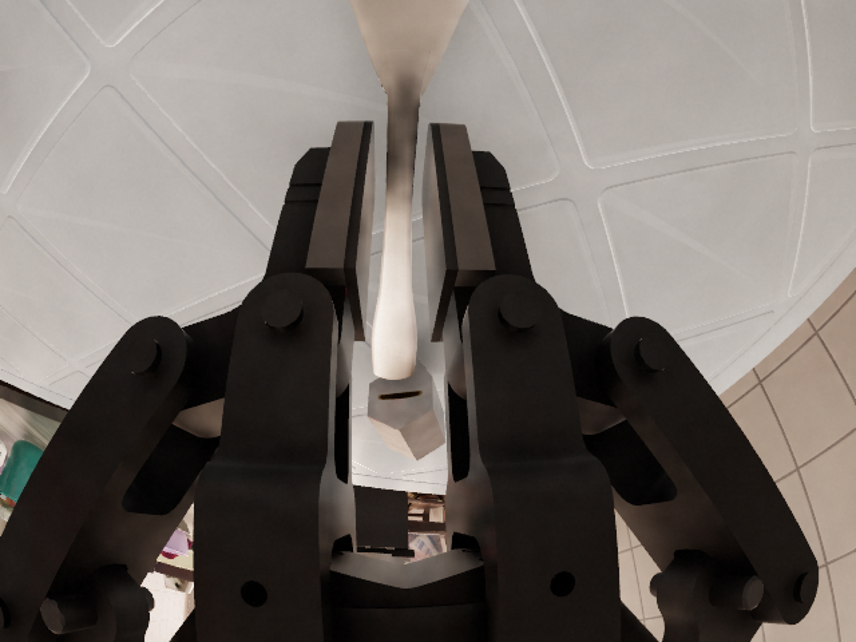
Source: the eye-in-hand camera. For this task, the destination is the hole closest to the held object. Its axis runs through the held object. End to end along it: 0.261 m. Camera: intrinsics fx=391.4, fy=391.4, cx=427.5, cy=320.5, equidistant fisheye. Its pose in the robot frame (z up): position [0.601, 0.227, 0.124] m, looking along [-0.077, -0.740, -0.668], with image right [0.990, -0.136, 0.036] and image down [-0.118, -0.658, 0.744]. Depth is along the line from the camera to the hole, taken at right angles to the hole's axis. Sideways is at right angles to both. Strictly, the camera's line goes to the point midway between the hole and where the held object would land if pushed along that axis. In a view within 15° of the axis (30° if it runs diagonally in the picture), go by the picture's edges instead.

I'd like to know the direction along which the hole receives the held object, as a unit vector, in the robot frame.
[0.04, -1.00, 0.00]
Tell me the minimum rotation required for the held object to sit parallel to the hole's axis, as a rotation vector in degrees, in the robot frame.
[-9, 0, 14]
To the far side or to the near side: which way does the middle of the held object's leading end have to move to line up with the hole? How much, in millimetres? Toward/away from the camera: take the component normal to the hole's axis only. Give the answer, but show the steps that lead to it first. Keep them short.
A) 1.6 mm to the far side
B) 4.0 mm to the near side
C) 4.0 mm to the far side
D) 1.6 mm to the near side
Leading end at [394, 378], hole at [399, 395]
Gap along the axis ≈ 7.7 mm
Pushed straight in, it lands at [398, 387]
Its miss has a component of 7.7 px to the far side
Scale that way ≈ 1.92 px/mm
Offset = 7.7 / 1.92 = 4.0 mm
Answer: B
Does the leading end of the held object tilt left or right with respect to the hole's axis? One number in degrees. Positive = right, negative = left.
-9
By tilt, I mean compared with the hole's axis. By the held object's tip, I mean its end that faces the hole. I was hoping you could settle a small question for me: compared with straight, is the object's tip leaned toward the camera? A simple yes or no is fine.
No
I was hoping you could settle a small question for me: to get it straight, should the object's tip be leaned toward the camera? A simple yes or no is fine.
Yes
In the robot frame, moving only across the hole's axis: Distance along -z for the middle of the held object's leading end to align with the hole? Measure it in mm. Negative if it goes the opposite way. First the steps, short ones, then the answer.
Move right ≈ -0.9 mm, along [0.93, 0.04, -0.37]
Move to the far side ≈ -4.0 mm, along [-0.37, -0.02, -0.93]
z: -0.9 × -0.37 + -4.0 × -0.93 = 4.1 mm
Answer: -4.1
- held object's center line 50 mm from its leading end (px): [392, 310]
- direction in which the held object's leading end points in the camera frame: [-0.07, 0.55, 0.84]
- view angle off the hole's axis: 34°
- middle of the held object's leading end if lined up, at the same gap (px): [395, 386]
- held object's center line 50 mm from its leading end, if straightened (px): [356, 294]
